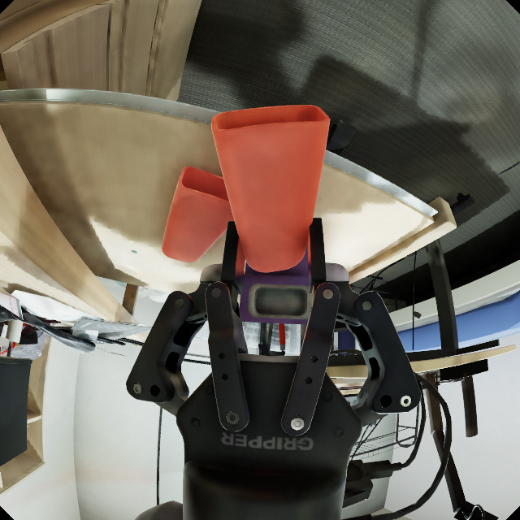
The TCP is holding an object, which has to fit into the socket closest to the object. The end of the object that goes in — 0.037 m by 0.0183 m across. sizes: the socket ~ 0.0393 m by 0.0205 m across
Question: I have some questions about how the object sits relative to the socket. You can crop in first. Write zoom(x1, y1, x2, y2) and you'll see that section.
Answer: zoom(100, 90, 410, 400)
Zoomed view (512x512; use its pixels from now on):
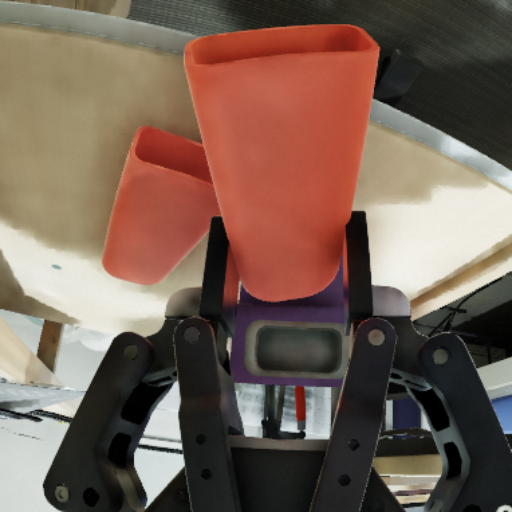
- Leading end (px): [288, 285]
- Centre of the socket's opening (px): [298, 349]
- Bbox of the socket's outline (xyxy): [253, 324, 342, 373]
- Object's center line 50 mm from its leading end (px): [285, 198]
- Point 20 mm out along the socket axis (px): [300, 347]
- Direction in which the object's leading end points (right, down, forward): [0.06, 0.56, 0.82]

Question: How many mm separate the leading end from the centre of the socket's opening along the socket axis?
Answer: Hard to tell from nearly end-on: probably 3 to 22 mm. A side view would help.
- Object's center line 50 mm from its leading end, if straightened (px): [289, 252]
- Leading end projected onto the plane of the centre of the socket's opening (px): [287, 293]
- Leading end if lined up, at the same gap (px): [300, 347]

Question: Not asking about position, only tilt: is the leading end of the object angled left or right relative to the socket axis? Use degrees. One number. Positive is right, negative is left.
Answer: 1

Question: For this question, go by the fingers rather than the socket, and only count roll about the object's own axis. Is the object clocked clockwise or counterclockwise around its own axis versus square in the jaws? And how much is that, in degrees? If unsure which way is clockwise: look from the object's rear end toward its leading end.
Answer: Counterclockwise, 11 deg

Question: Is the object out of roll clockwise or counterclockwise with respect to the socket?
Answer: Counterclockwise

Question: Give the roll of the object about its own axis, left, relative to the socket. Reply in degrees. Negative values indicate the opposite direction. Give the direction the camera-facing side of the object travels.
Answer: -12

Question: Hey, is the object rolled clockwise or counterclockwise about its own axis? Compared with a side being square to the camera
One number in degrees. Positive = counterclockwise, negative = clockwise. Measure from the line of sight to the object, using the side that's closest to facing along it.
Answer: 8

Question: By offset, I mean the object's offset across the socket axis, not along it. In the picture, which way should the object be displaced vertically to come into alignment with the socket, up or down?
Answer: Down

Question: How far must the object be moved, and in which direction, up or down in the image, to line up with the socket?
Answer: 26 mm down

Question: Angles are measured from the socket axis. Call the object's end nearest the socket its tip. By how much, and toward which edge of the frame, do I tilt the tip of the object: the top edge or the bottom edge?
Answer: 22° toward the top edge
